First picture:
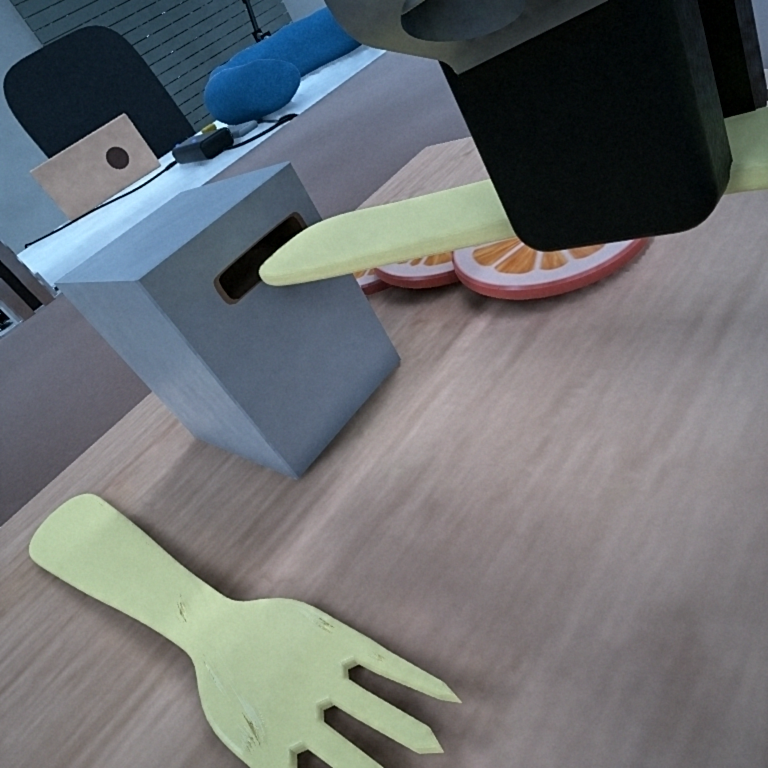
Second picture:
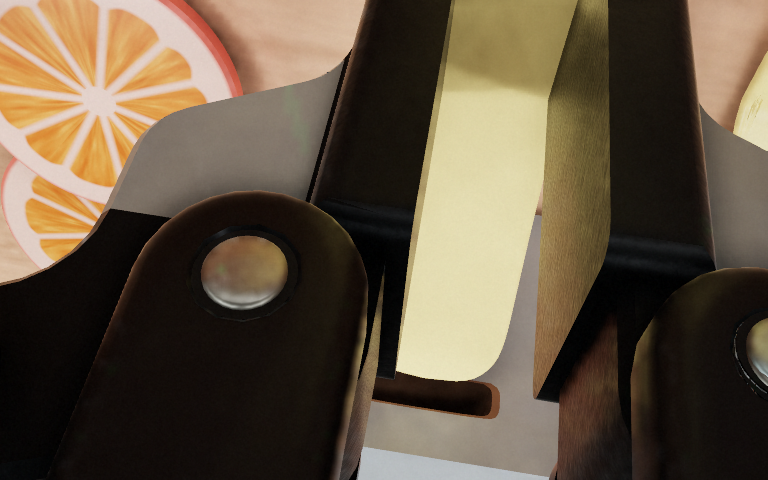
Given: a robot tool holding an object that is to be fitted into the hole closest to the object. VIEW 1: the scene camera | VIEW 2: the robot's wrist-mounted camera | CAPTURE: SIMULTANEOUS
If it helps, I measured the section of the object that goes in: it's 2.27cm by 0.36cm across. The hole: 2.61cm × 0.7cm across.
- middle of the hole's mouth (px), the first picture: (264, 256)
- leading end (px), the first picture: (280, 255)
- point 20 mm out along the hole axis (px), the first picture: (316, 252)
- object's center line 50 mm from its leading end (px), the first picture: (446, 214)
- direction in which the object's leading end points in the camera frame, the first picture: [-0.66, -0.04, 0.75]
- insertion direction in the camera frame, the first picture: [-0.69, -0.12, 0.72]
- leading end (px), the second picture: (426, 372)
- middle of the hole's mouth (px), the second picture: (422, 390)
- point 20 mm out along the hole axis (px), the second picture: (434, 331)
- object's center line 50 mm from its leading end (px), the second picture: (457, 200)
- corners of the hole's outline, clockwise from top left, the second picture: (356, 363), (492, 385), (490, 418), (350, 396)
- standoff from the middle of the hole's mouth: 7 mm
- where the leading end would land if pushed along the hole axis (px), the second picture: (422, 390)
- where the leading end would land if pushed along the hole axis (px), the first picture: (264, 256)
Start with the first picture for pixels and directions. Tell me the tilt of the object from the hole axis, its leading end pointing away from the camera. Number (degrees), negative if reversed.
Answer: 1.6
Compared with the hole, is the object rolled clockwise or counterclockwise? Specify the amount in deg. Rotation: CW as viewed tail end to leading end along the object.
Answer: clockwise, 0.8°
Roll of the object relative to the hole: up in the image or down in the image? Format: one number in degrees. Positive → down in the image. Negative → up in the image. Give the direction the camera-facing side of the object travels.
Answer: -0.8
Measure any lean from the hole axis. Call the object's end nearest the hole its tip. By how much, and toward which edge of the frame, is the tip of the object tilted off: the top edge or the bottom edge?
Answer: 4.9° toward the bottom edge
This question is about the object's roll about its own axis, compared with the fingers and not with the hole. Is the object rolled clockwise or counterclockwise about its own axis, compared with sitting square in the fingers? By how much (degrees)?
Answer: clockwise, 0.1°
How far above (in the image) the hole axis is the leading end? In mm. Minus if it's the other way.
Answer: 0
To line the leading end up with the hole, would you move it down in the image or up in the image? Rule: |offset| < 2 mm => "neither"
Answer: neither
